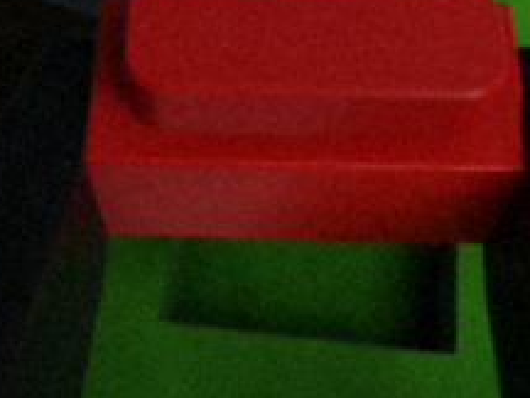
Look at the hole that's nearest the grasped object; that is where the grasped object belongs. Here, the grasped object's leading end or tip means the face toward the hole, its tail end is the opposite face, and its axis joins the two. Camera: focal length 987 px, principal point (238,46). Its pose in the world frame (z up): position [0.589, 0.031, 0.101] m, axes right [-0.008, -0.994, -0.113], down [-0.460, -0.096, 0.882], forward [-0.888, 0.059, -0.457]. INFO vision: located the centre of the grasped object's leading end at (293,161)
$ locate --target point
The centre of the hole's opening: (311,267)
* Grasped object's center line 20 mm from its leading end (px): (307,45)
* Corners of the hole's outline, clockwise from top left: (178,187), (458,216), (456,354), (158,321)
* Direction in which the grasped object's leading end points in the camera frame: [0.00, 0.51, 0.86]
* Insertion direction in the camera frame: [0.01, 0.46, 0.89]
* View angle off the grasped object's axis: 24 degrees
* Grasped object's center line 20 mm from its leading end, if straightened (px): (305,60)
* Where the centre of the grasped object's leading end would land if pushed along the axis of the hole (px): (281,262)
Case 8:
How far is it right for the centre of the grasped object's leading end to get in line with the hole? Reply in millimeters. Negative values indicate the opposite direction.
4
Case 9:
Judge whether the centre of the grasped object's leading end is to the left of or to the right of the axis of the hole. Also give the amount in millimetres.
Left, 4 mm
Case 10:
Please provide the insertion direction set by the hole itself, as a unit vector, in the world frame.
[-1.00, 0.00, 0.00]
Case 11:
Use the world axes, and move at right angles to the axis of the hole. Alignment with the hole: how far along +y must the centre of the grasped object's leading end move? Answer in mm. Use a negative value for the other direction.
-4
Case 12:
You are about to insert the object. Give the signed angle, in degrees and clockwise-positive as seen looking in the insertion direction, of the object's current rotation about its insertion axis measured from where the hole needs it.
-5°
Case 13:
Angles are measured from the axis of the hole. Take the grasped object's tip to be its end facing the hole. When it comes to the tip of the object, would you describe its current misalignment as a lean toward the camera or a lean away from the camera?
Toward
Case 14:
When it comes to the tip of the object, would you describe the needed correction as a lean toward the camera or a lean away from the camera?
Away
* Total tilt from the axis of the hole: 3 degrees
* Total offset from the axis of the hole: 4 mm
